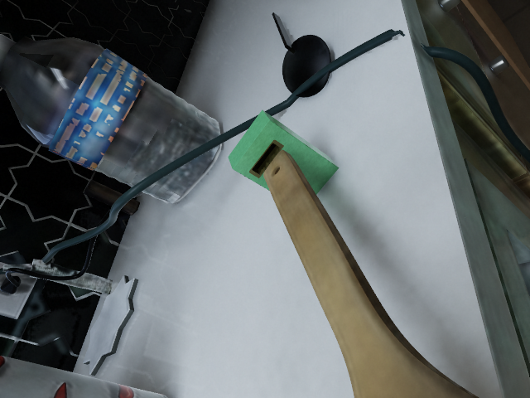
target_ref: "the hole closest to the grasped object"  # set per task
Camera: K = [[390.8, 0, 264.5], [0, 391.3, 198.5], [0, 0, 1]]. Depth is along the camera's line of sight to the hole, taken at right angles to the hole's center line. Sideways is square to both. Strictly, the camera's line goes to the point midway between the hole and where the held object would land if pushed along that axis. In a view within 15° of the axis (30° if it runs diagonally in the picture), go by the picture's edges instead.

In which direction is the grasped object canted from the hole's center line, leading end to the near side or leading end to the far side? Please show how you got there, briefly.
Leading end at (275, 163)
50 mm back along its center line: (288, 188)
If it were straight, that would be at (294, 195)
The difference has a component of 8.4 px to the near side
At about 1.3 px/mm, that's 8.4 / 1.3 = 6.5 mm
Its tail end leans asin(6.5 / 50) = 7° that way, so its leading end points to the far side
=> Far side

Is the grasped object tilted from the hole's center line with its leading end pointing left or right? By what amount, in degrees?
Right, 1 deg

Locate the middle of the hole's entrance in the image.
(266, 159)

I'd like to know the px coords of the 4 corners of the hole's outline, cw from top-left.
(272, 142), (281, 148), (260, 175), (251, 169)

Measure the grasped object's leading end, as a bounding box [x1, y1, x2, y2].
[264, 150, 287, 175]

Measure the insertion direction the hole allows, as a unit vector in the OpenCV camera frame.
[-0.23, -0.49, 0.84]

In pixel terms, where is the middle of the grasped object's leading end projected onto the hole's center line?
(269, 163)

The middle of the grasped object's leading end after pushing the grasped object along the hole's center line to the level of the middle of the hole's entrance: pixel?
(272, 158)
